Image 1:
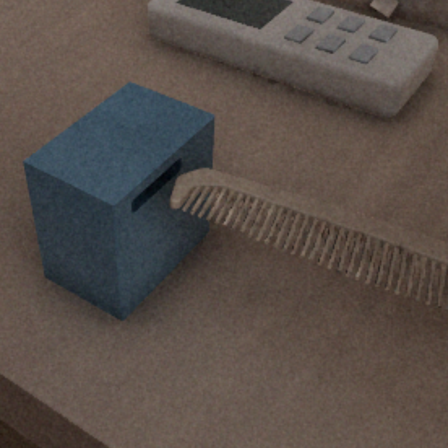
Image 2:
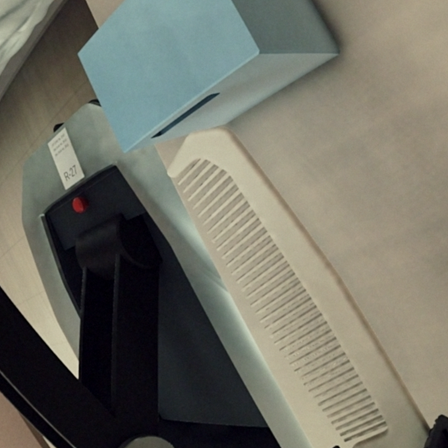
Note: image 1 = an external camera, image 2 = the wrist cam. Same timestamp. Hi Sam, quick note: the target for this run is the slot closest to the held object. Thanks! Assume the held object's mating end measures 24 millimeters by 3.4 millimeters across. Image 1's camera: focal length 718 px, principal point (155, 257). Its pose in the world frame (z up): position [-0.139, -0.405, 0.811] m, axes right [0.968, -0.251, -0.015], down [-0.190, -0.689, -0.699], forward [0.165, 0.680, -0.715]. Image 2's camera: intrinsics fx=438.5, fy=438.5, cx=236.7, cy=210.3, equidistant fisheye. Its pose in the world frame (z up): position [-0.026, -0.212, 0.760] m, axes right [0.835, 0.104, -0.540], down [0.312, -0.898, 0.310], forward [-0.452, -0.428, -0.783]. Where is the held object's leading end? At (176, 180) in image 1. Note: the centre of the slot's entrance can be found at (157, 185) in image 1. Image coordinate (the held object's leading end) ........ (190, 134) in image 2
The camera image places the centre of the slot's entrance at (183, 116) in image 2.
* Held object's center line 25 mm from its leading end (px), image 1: (252, 208)
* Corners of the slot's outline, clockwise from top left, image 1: (131, 201), (181, 156), (181, 169), (131, 215)
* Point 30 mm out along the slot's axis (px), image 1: (241, 223)
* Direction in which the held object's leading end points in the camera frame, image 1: [-0.87, -0.36, 0.35]
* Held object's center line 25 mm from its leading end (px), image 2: (241, 215)
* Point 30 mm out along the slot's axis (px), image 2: (233, 215)
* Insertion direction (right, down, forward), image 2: [-0.45, -0.89, -0.04]
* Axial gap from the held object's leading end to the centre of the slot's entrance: 5.8 mm
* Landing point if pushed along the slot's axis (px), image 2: (180, 114)
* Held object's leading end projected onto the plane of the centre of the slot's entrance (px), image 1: (160, 173)
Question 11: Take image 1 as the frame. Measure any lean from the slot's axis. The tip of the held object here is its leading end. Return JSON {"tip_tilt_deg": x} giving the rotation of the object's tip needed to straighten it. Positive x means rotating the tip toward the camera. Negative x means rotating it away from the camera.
{"tip_tilt_deg": -4.5}
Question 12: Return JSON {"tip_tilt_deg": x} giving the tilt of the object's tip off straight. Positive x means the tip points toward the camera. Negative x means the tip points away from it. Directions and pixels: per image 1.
{"tip_tilt_deg": 4.5}
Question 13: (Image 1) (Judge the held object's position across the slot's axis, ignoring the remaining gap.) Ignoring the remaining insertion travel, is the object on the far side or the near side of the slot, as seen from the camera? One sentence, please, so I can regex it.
It is on the near side.
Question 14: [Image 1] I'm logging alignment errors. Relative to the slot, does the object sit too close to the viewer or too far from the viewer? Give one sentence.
It sits too close to the viewer.
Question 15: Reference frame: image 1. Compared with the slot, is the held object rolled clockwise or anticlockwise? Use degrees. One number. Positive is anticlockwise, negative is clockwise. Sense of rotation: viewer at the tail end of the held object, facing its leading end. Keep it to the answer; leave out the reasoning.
-8.9
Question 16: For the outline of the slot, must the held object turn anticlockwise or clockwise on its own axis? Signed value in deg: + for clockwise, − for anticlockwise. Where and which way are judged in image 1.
-8.9
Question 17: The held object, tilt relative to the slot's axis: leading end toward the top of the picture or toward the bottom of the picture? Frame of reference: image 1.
Down
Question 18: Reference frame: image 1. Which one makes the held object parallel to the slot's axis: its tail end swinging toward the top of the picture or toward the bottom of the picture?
Down
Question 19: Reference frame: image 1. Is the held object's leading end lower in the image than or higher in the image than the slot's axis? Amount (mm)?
3.6 mm higher
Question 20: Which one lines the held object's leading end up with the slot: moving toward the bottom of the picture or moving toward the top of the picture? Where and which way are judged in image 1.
Down
